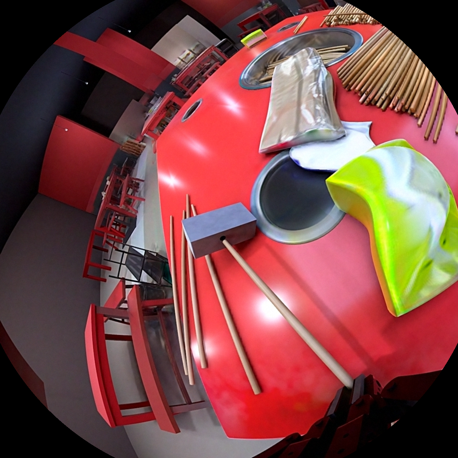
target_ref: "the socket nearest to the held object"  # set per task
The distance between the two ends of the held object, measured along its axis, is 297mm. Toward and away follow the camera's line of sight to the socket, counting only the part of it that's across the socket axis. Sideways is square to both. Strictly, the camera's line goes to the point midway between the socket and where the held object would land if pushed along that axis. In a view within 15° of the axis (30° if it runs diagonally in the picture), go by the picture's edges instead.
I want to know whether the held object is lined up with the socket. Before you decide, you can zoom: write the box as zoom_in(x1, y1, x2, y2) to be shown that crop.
zoom_in(180, 210, 280, 310)
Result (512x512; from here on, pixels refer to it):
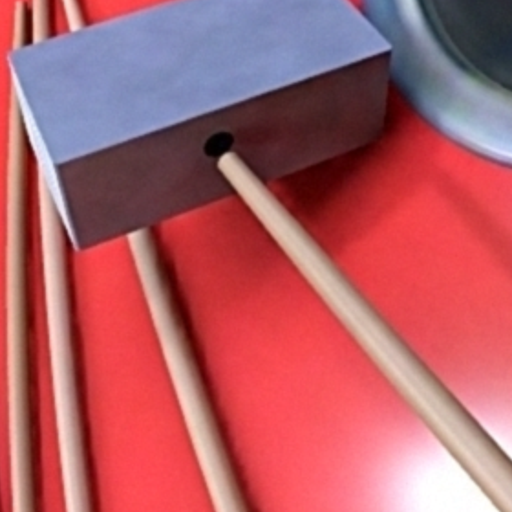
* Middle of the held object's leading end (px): (226, 159)
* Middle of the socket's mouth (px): (218, 144)
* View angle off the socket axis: 49.1 degrees
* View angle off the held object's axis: 52.4 degrees
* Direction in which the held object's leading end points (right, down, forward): [-0.53, -0.56, 0.64]
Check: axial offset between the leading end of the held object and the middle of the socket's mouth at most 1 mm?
No
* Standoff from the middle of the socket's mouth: 5.8 mm
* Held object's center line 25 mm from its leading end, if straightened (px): (286, 252)
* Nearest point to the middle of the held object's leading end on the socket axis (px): (231, 163)
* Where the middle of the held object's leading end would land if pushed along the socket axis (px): (213, 139)
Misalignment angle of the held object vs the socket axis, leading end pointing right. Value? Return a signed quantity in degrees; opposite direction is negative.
-5.9
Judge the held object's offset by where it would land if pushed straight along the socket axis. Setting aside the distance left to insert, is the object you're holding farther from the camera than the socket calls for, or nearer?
Nearer
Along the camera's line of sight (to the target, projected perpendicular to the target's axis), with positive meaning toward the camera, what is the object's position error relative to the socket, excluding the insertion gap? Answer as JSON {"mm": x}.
{"mm": 2.0}
